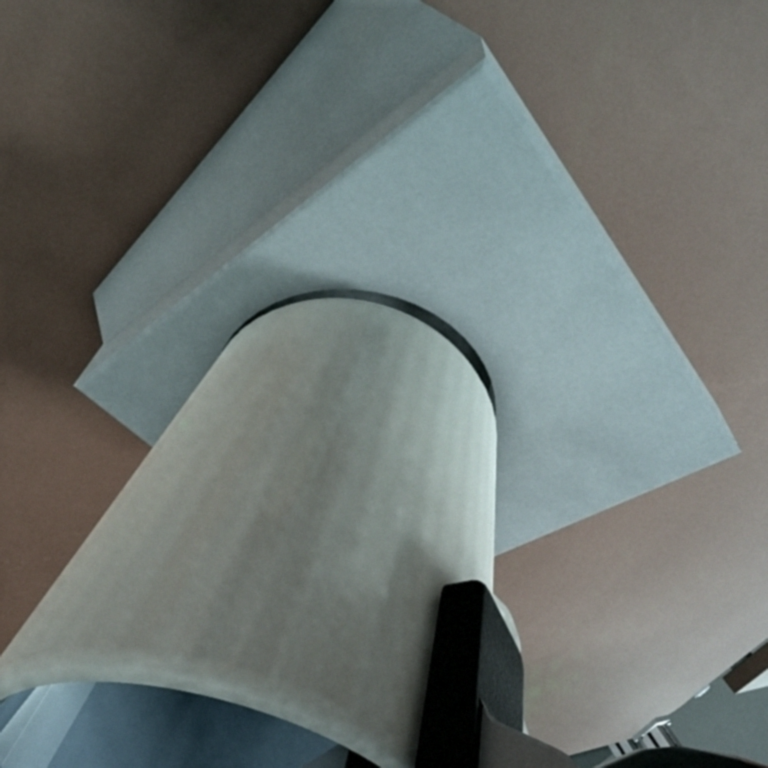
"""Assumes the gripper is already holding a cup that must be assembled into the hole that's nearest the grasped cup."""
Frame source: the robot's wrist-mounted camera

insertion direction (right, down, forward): [0.07, -0.60, 0.79]
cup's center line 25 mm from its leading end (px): (331, 482)
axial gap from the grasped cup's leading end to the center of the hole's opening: 4.3 mm
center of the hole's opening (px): (352, 413)
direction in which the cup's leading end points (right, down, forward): [0.17, -0.56, 0.81]
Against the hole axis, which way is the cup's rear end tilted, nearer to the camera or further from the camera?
nearer
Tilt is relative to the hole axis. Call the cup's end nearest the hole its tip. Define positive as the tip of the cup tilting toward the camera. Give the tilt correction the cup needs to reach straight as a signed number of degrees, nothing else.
2
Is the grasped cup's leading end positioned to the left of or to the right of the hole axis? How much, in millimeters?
0.3 mm right
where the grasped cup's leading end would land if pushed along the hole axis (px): (354, 411)
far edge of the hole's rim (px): (337, 508)
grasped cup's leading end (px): (352, 421)
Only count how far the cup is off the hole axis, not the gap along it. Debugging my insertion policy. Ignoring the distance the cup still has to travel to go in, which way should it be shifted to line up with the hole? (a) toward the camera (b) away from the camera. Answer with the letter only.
b
